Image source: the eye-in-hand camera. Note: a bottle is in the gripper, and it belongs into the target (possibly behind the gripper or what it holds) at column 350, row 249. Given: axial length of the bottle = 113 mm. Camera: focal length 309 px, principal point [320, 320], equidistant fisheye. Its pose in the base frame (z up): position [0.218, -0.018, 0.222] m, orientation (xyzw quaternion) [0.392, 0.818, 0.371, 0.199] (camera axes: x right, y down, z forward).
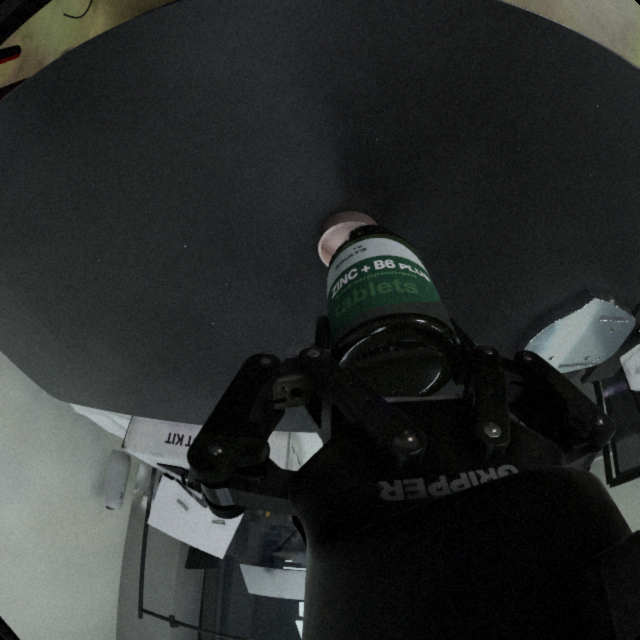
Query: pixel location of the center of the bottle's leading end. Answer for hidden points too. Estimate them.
[370, 254]

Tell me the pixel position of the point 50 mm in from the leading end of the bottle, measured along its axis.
[379, 293]

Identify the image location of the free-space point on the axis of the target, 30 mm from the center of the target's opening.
[352, 273]

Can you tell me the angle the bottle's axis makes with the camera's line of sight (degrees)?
29.2°

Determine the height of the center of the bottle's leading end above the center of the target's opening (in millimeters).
21.4 mm

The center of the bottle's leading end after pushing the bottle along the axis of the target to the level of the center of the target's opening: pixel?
[367, 237]

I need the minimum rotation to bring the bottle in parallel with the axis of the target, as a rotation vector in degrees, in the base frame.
[-5, 8, 0]

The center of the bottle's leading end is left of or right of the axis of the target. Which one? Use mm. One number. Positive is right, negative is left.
14.6

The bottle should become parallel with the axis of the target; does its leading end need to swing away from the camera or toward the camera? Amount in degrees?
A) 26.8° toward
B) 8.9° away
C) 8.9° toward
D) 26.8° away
C

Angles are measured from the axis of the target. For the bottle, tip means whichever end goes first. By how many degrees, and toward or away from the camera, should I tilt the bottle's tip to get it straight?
8.9 degrees, toward the camera.

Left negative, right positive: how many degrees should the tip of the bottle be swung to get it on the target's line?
2.5°

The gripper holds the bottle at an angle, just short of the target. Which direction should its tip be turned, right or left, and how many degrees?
Right, 2.5 degrees

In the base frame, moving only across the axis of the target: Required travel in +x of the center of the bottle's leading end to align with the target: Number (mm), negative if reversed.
17.7

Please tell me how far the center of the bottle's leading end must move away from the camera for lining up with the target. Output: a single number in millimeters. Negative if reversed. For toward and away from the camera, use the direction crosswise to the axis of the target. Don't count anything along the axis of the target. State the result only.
10.2

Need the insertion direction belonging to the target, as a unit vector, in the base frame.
[0.00, 0.00, -1.00]
